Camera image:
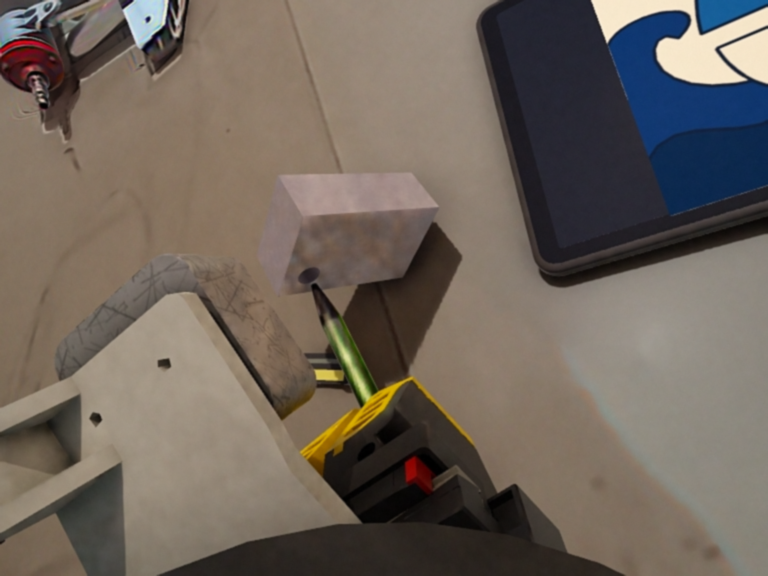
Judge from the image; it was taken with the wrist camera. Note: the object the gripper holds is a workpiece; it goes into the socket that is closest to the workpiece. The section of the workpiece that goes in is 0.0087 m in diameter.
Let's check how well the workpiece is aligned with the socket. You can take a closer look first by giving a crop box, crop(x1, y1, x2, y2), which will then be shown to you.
crop(290, 250, 390, 350)
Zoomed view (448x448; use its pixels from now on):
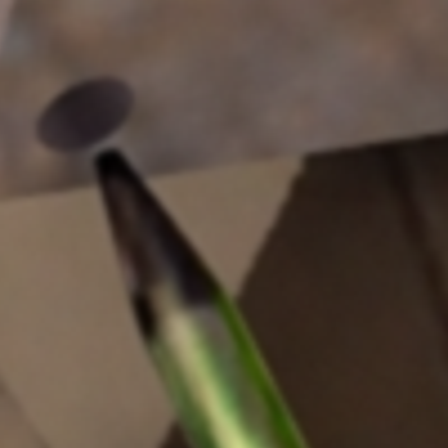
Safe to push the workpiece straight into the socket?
Not yet. Swing the workpiece's back end 3° right and 3° closer to the camera, pivoting on its leading end. Then push it straight in.
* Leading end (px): (103, 149)
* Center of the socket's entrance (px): (85, 115)
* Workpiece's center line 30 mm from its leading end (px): (221, 390)
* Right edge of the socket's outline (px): (133, 89)
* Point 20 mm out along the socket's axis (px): (167, 260)
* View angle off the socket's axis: 54°
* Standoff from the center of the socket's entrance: 5 mm
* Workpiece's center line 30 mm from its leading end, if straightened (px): (230, 376)
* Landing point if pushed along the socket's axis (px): (84, 117)
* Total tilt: 4°
